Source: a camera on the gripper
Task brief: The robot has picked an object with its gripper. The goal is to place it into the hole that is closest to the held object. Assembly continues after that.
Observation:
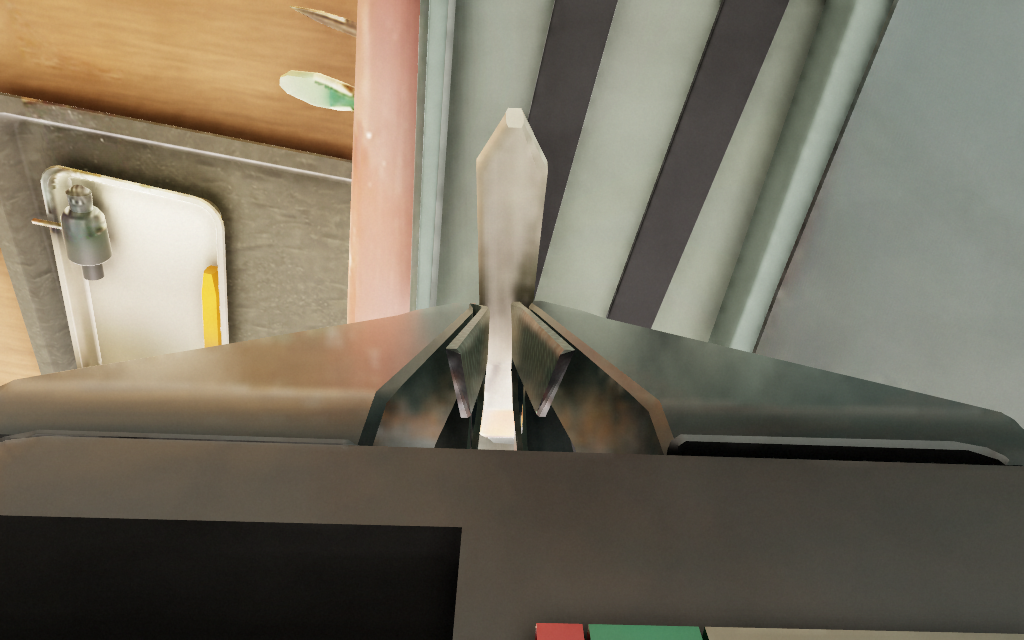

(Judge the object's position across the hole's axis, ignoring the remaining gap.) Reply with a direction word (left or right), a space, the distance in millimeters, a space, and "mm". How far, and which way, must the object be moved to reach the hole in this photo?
right 3.0 mm

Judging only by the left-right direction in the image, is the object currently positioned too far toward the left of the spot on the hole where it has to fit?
Yes

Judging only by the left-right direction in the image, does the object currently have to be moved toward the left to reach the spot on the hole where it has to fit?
No

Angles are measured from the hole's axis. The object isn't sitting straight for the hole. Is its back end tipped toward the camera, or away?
Away

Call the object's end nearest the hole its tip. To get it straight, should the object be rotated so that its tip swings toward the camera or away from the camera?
Away from the camera

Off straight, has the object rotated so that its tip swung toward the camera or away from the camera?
Toward the camera

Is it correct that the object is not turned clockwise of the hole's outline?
Yes

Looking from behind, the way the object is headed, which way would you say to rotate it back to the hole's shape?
Clockwise.
